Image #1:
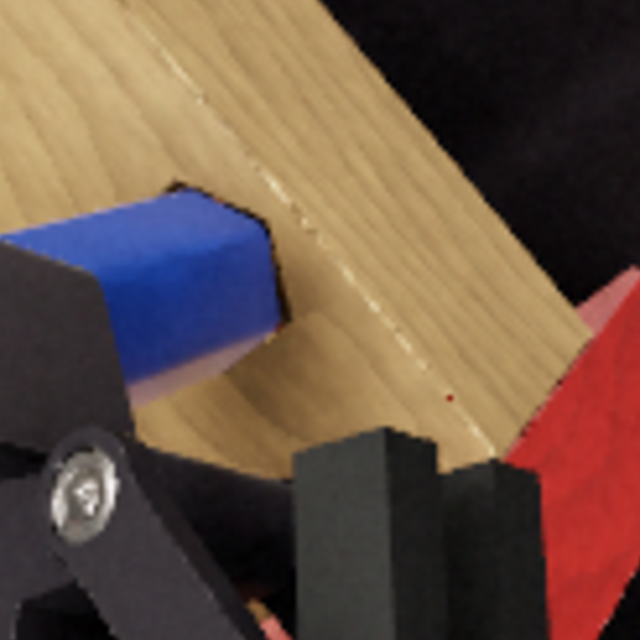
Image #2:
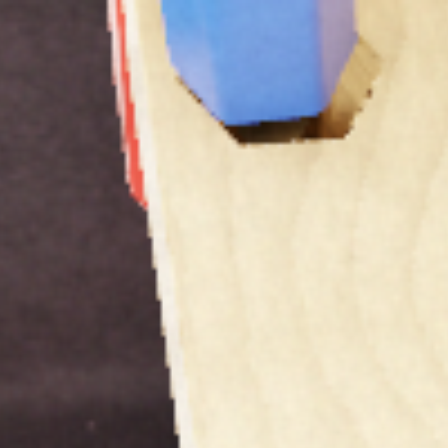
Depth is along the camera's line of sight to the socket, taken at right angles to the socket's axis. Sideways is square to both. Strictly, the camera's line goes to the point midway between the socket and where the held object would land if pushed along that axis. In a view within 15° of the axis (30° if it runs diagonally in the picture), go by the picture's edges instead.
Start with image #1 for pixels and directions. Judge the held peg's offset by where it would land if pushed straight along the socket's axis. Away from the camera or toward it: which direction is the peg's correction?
Away from the camera.
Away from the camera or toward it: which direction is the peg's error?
Toward the camera.
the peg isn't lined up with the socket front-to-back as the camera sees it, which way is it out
forward, toward the camera
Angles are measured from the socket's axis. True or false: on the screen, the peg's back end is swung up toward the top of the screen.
True
